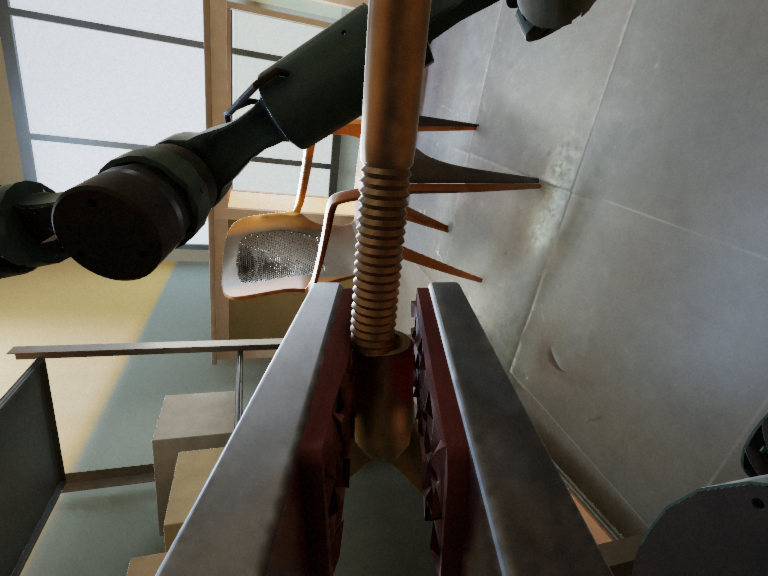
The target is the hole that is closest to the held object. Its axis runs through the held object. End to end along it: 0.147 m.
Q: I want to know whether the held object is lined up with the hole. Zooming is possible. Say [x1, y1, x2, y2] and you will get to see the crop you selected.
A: [210, 140, 590, 520]
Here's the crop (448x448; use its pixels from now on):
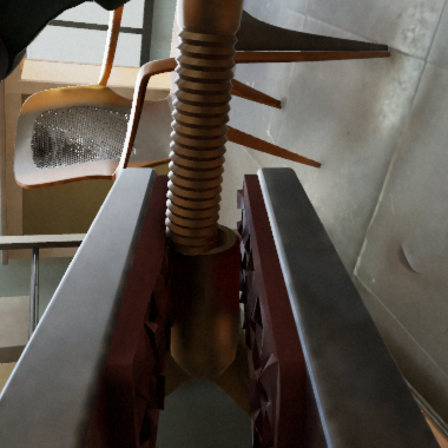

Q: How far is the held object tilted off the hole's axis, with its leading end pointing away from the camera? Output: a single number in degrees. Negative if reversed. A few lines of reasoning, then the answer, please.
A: Leading end at [190, 246]
20 mm back along its center line: [203, 83]
If it were straight, that would be at [186, 81]
The difference has a component of 1.1 px toward the camera
At about 1.72 px/mm, that's 1.1 / 1.72 = 0.6 mm
Its back end leans asin(0.6 / 20) = 2° that way, so its leading end points away from the camera
Answer: +2

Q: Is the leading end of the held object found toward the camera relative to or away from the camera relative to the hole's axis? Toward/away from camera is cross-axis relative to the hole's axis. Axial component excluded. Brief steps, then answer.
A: Leading end at [190, 246], hole at [203, 237]
Gap along the axis ≈ 1.2 mm
Pushed straight in, it lands at [190, 254]
Its miss has a component of 17.0 px toward the camera
Scale that way ≈ 3.9 px/mm
Offset = 17.0 / 3.9 = 4.4 mm
Answer: toward
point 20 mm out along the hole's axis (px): [201, 85]
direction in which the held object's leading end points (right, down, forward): [-0.08, 0.92, 0.38]
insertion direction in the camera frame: [0.01, 0.93, 0.36]
